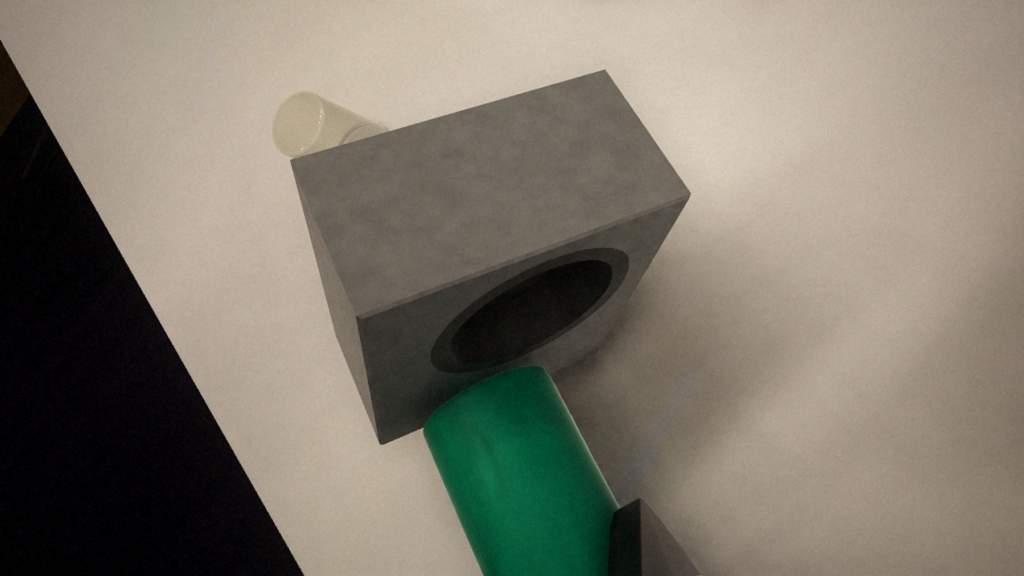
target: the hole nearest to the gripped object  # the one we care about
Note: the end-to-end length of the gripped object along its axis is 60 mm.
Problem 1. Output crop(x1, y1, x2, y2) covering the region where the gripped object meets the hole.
crop(130, 56, 650, 576)
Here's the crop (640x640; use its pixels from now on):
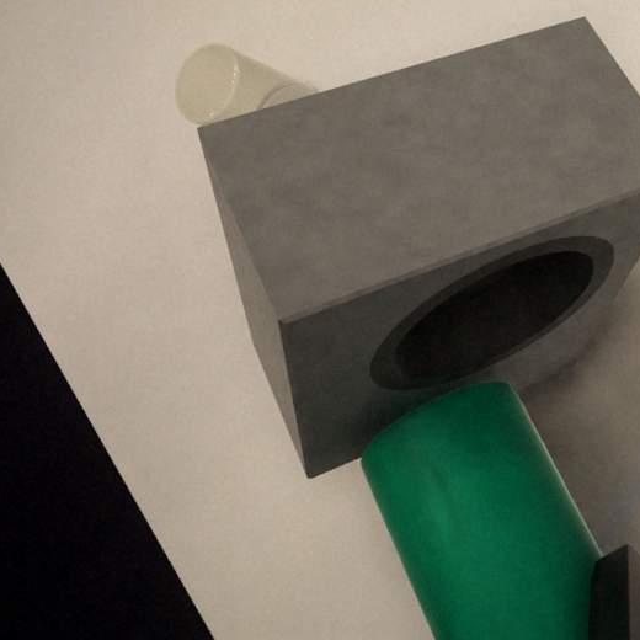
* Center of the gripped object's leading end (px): [437, 424]
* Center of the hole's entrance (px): [495, 319]
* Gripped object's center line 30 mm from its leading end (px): [513, 581]
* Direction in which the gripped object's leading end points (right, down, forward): [-0.44, -0.81, 0.39]
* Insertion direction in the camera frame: [-0.44, -0.82, 0.37]
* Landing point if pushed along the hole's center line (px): [424, 397]
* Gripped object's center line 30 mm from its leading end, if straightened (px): [513, 581]
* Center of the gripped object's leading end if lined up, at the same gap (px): [510, 348]
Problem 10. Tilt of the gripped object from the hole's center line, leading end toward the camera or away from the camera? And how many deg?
Away, 1°
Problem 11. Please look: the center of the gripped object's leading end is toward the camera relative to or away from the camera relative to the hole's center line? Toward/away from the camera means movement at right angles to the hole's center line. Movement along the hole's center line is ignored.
Away
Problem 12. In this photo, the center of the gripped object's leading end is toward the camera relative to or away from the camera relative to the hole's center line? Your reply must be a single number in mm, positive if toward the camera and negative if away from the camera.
-21.1
